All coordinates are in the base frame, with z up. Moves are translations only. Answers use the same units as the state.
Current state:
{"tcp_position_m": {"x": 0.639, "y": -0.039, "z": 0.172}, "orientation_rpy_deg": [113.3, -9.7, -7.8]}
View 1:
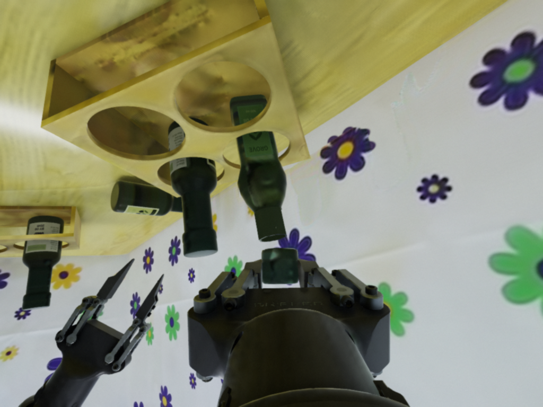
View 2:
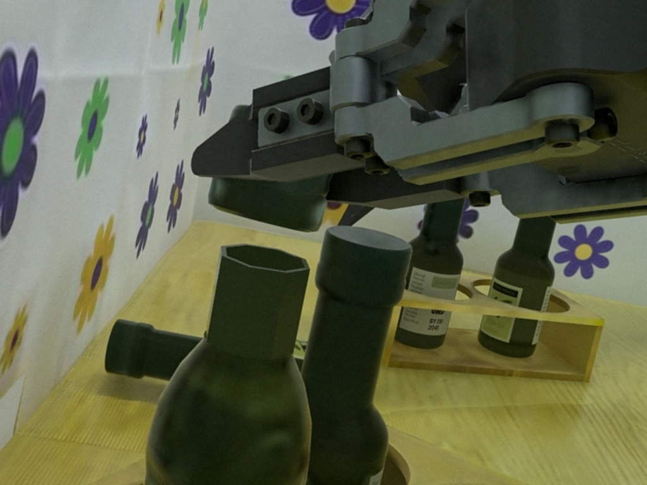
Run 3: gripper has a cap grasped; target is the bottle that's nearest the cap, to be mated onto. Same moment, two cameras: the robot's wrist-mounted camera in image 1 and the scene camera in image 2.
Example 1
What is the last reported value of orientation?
[113.3, -9.7, -7.8]
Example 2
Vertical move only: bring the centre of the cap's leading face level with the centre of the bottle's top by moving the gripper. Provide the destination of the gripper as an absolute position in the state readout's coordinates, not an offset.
{"x": 0.639, "y": -0.039, "z": 0.161}
